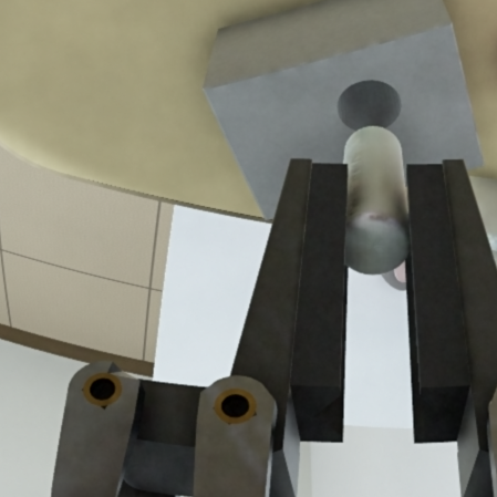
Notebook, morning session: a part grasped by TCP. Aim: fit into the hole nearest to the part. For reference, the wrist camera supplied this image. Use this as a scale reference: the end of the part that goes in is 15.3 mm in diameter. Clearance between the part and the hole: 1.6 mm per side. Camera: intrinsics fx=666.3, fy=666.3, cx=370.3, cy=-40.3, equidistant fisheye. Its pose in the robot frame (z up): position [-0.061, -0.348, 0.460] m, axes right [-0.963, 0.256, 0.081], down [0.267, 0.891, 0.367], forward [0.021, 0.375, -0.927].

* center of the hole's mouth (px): (369, 106)
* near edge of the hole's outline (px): (365, 79)
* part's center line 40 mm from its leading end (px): (377, 226)
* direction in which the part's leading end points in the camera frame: [-0.02, -0.13, 0.99]
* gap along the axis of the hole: 19 mm
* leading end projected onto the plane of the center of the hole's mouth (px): (367, 109)
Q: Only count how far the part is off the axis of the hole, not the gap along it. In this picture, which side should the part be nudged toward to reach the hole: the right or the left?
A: It should be nudged toward the right.
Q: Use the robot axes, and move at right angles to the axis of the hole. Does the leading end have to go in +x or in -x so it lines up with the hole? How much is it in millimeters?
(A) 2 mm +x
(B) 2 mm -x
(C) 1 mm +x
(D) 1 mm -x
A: D
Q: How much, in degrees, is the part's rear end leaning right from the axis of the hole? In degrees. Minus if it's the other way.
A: -1.9
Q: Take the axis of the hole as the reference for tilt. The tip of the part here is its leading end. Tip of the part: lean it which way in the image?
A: Left
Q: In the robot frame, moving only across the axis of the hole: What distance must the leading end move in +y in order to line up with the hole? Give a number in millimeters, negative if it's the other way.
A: -1
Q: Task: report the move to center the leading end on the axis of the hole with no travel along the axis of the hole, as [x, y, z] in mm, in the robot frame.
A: [-0.7, -0.6, 0.0]
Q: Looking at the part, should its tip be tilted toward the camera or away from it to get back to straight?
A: toward
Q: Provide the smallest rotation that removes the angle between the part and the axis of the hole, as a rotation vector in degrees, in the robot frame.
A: [-15, 0, 0]
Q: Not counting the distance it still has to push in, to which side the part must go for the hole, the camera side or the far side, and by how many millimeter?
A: To the camera side, 1 mm.
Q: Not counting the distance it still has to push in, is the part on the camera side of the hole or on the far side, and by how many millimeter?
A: On the far side, 1 mm.
